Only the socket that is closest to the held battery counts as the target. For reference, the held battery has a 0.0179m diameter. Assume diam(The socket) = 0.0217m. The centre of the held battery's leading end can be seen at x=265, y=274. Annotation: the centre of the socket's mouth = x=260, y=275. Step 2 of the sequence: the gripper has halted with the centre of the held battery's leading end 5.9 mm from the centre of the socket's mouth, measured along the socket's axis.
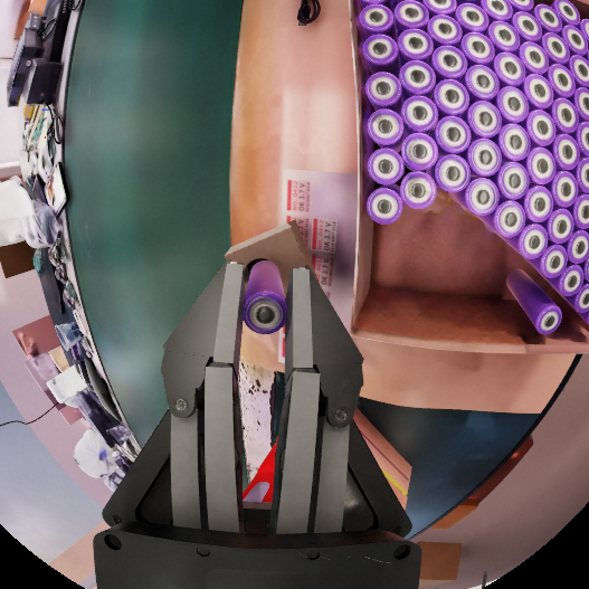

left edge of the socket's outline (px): x=243, y=275
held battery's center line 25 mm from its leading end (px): x=264, y=286
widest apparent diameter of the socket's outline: 35 px
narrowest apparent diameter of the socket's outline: 33 px
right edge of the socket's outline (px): x=278, y=275
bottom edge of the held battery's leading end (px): x=265, y=288
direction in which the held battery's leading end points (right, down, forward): [-0.06, -0.11, 0.99]
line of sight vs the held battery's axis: 14 deg
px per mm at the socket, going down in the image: 1.5
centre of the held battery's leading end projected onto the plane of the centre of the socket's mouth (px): x=265, y=272
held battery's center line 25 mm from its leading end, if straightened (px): x=264, y=286
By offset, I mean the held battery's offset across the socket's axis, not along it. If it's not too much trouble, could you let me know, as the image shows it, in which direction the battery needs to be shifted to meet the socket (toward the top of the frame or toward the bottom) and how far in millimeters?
Toward the bottom of the frame, 2 mm
